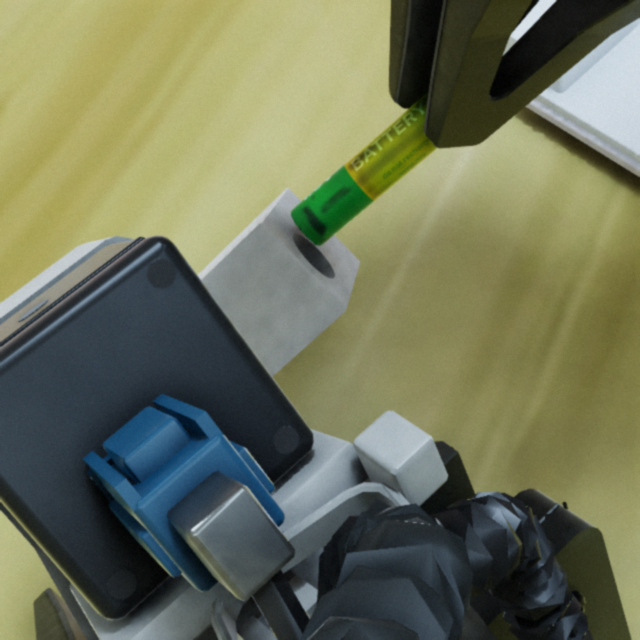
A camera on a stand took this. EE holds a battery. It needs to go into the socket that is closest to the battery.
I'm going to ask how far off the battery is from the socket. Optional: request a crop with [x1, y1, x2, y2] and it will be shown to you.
[210, 90, 450, 330]
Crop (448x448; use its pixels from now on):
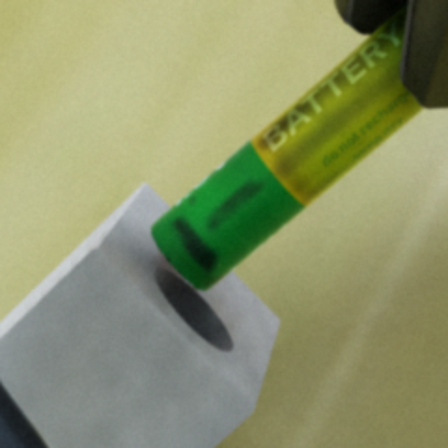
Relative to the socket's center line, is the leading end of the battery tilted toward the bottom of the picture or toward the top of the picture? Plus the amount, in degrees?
3° up
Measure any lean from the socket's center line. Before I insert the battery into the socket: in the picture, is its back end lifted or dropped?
Dropped
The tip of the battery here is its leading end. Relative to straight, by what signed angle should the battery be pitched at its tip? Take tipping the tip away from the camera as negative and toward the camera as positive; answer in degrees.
-3°
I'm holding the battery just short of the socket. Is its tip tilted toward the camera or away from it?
Toward the camera.
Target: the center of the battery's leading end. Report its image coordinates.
[176, 260]
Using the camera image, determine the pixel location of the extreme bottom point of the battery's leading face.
[205, 293]
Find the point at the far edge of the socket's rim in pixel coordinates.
[204, 299]
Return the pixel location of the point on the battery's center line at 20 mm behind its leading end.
[304, 150]
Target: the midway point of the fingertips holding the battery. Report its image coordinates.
[415, 55]
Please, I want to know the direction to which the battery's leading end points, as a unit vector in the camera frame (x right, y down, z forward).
[-0.75, 0.62, 0.24]
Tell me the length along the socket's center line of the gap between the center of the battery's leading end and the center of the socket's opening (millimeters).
2
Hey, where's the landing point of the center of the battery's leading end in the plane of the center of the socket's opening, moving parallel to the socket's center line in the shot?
[164, 272]
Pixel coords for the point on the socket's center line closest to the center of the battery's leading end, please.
[206, 298]
